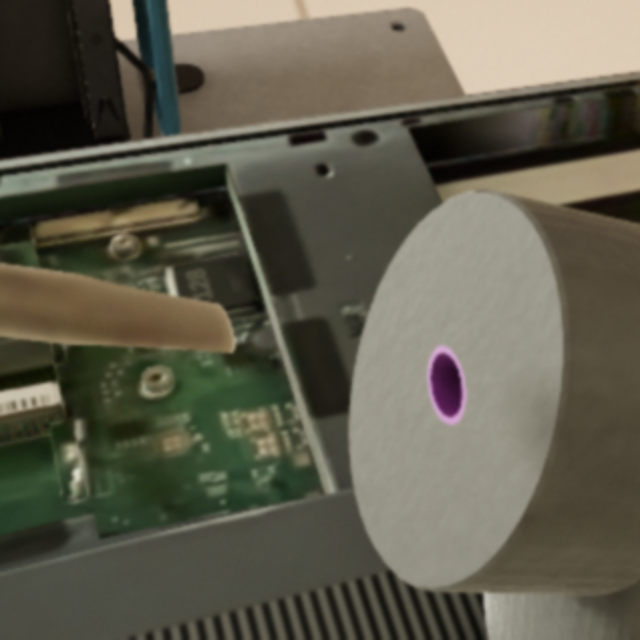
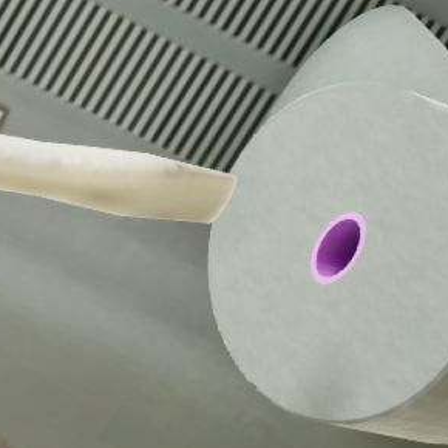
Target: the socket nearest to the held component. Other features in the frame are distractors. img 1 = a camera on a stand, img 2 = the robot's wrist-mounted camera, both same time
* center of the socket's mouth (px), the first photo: (446, 384)
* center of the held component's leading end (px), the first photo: (226, 328)
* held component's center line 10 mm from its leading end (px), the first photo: (138, 317)
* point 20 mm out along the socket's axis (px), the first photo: (292, 365)
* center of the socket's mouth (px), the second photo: (337, 248)
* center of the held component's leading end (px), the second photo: (222, 199)
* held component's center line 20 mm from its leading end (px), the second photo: (113, 182)
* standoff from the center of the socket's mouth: 27.7 mm
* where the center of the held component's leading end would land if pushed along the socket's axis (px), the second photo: (356, 237)
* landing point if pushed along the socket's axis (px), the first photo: (444, 358)

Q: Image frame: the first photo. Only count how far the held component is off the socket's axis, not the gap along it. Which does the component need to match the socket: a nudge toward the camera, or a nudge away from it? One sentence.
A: It needs a nudge toward the camera.

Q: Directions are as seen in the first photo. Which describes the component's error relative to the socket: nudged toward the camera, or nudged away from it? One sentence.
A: It's nudged away from the camera.

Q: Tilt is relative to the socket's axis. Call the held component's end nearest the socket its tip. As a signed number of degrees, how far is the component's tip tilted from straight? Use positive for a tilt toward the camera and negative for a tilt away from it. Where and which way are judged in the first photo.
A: -5.0°

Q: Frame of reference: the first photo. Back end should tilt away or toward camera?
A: away

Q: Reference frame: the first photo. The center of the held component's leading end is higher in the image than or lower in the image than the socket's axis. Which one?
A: higher

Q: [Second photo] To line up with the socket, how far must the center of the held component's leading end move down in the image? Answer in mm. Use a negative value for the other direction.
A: 2.2

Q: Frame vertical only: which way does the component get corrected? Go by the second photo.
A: Toward the bottom
